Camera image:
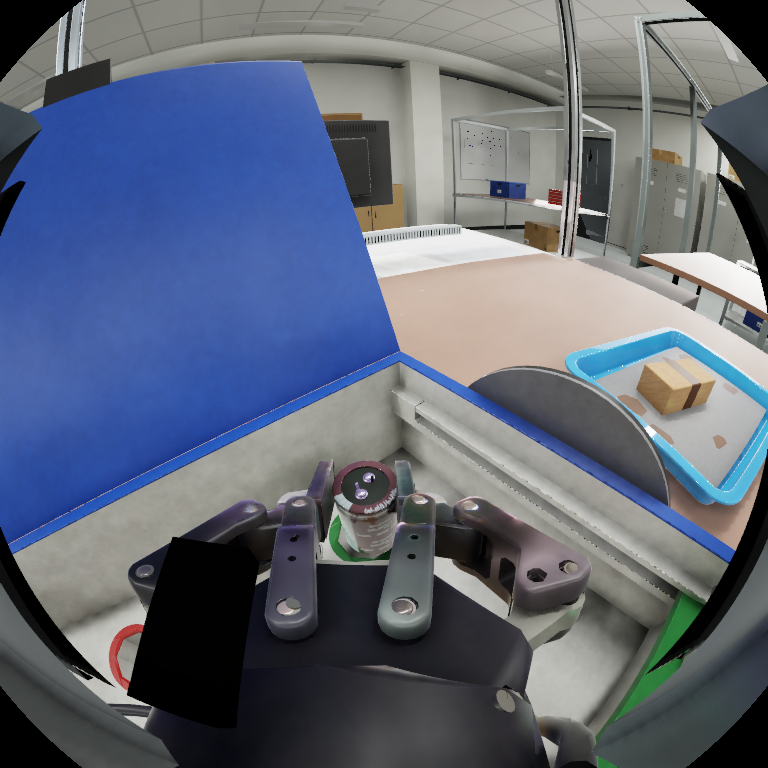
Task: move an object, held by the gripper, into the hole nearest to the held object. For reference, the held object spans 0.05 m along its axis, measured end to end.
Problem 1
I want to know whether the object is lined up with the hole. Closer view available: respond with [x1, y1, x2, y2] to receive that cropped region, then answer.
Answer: [320, 460, 470, 610]
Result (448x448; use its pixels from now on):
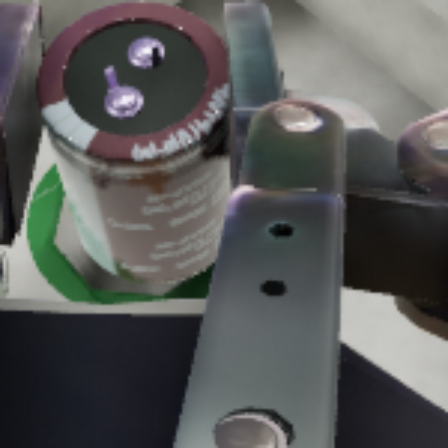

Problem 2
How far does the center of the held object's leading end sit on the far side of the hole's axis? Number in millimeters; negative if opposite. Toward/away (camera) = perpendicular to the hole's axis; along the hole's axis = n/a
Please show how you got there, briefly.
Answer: Leading end at (157, 214), hole at (138, 218)
Gap along the axis ≈ 6.4 mm
Pushed straight in, it lands at (159, 230)
Its miss has a component of 16.2 px closer to the camera
Scale that way ≈ 4.37 px/mm
Offset = 16.2 / 4.37 = 3.7 mm
Answer: -3.7

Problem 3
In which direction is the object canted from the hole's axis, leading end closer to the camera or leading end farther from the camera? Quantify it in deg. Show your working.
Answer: If it were straight, the object would be seen about 30° from end-on
It's seen about 28° from end-on
Its tail end leans 30 - 28 = 2° closer to the camera, so its leading end points farther from the camera
Answer: farther, 2°
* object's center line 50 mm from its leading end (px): (132, 59)
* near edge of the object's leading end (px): (170, 285)
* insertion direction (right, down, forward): [0.05, 0.82, 0.57]
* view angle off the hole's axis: 30°
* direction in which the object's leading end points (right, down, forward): [0.05, 0.80, 0.60]
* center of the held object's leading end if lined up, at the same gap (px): (134, 201)
